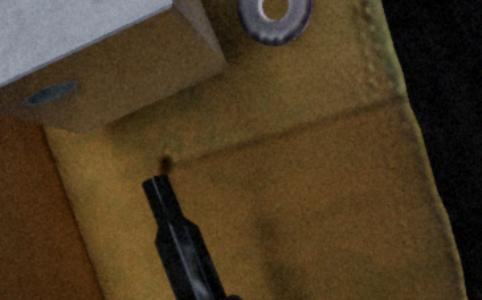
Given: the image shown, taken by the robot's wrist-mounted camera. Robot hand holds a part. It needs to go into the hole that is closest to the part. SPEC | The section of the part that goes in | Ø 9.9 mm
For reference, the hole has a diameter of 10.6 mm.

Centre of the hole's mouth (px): [50, 93]
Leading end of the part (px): [154, 180]
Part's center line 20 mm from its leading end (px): [188, 265]
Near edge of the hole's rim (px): [47, 88]
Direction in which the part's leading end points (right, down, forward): [-0.36, -0.88, 0.30]
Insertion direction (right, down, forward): [-0.38, -0.92, 0.13]
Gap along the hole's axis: 28 mm
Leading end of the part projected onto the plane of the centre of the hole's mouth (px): [106, 63]
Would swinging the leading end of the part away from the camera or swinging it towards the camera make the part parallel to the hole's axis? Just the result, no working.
Towards
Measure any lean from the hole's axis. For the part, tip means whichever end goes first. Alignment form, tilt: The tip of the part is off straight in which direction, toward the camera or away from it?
The tip is off straight by 9.6° away from the camera.
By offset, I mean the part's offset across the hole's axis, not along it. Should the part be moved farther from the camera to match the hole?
Yes
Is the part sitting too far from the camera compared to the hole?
No
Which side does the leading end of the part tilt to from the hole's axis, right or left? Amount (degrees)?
Right, 0.9°
